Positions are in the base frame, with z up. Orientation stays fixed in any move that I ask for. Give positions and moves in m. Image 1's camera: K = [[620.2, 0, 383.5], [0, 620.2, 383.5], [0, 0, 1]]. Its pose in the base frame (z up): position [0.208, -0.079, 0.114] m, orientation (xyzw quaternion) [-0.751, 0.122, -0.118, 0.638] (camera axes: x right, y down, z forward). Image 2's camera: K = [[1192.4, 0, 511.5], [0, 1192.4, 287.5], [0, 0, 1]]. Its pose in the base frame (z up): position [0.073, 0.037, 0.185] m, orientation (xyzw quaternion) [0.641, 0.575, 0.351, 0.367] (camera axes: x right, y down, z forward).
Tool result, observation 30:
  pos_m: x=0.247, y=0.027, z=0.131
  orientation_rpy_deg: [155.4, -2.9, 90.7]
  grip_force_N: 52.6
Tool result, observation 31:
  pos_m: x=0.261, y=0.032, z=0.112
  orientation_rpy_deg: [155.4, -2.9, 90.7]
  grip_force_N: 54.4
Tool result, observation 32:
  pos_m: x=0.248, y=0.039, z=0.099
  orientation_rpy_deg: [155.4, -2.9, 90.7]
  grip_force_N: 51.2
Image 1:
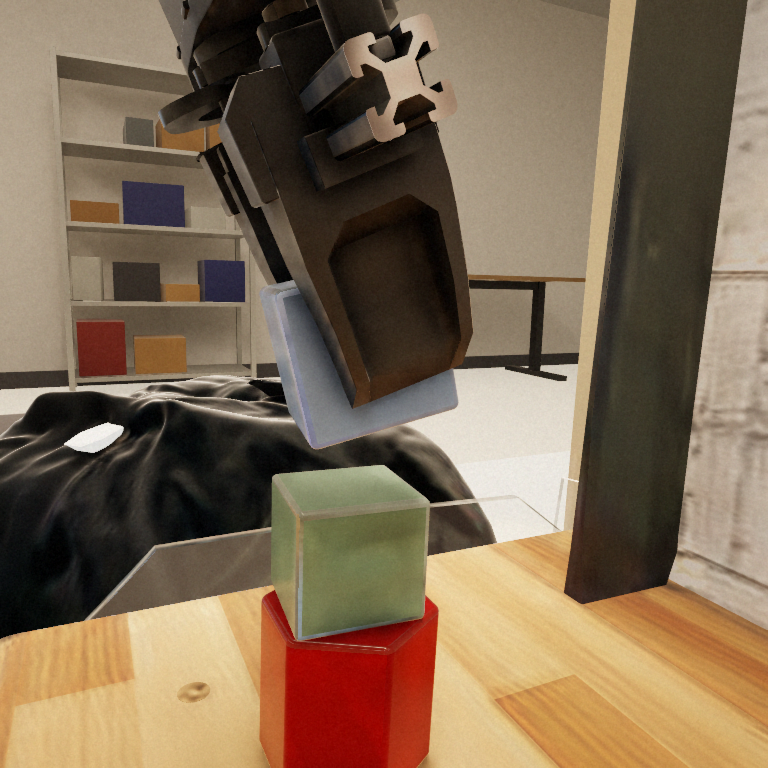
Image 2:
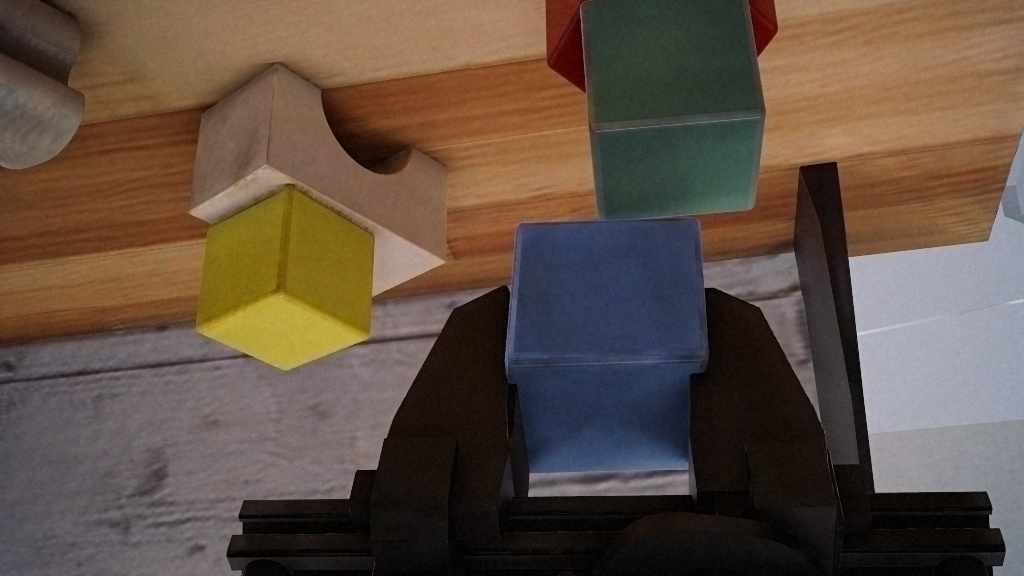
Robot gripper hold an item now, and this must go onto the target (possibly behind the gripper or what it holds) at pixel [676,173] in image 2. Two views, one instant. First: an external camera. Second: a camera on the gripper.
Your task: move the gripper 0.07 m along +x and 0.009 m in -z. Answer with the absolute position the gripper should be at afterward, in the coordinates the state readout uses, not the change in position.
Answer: x=0.318, y=0.039, z=0.090
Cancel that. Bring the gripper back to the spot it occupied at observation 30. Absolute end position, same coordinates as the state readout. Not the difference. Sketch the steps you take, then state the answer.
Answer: Now at x=0.248, y=0.039, z=0.099
Move by x=-0.001, y=-0.012, z=0.032
x: 0.248 - 0.001 = 0.247
y: 0.039 - 0.012 = 0.027
z: 0.099 + 0.032 = 0.131
=> x=0.247, y=0.027, z=0.131
